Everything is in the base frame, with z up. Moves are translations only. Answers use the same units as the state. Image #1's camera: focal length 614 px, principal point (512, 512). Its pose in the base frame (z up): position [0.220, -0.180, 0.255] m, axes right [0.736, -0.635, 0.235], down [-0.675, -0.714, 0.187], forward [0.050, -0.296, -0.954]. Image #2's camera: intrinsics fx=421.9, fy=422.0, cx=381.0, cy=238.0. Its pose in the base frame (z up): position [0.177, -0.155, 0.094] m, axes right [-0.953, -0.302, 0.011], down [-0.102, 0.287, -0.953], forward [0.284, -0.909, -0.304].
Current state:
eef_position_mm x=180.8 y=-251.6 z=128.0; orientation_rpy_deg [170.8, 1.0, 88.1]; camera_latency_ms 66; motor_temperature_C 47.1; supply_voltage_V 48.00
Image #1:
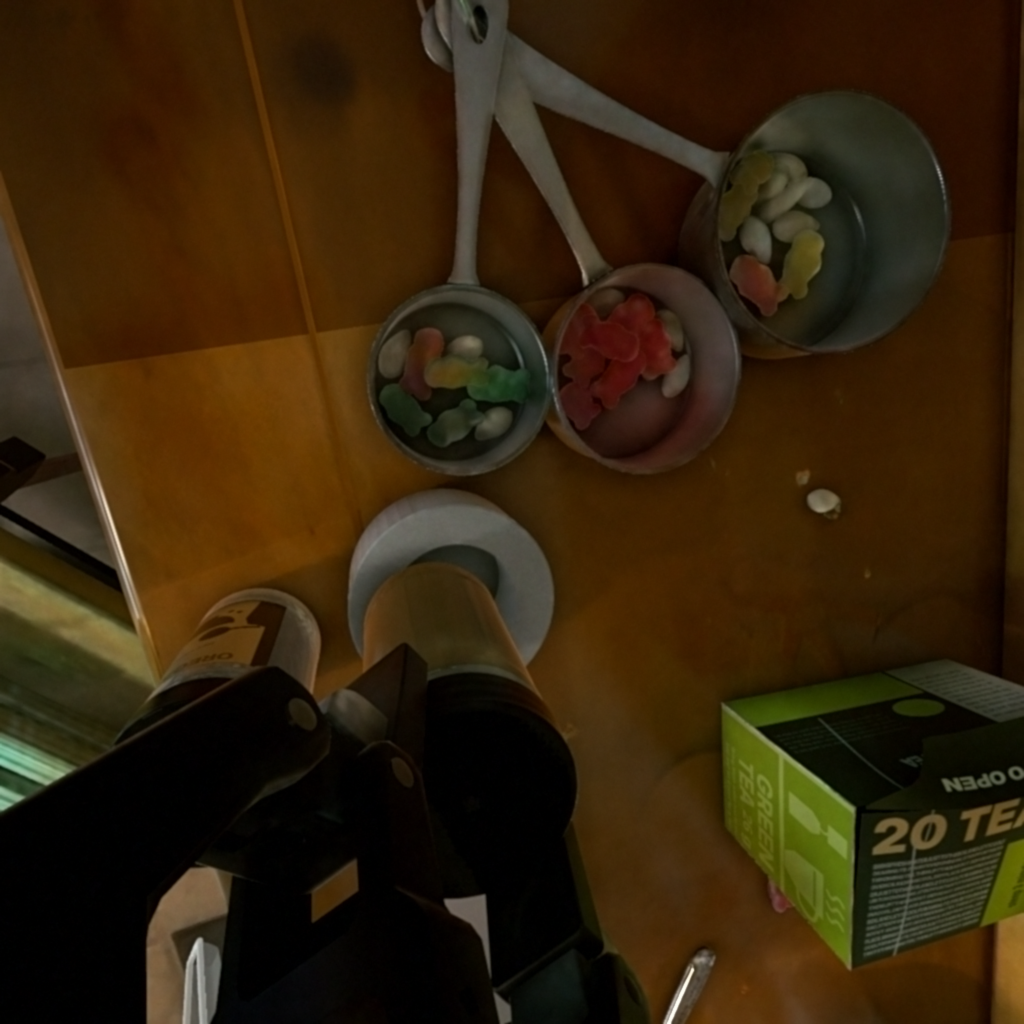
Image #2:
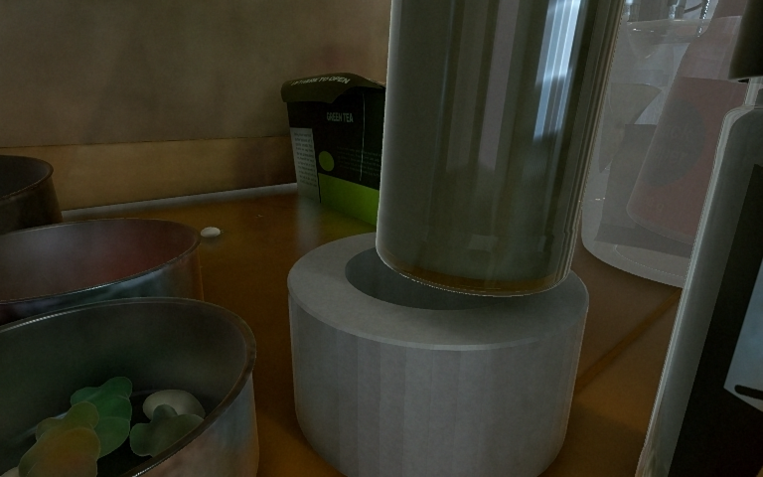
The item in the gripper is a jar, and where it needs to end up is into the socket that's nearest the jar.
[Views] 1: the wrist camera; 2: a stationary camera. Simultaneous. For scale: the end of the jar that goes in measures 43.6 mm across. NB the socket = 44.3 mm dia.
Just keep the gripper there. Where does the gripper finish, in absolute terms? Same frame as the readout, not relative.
x=180.8 y=-251.6 z=128.0
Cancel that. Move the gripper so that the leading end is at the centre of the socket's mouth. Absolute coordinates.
x=189.6 y=-255.0 z=123.2
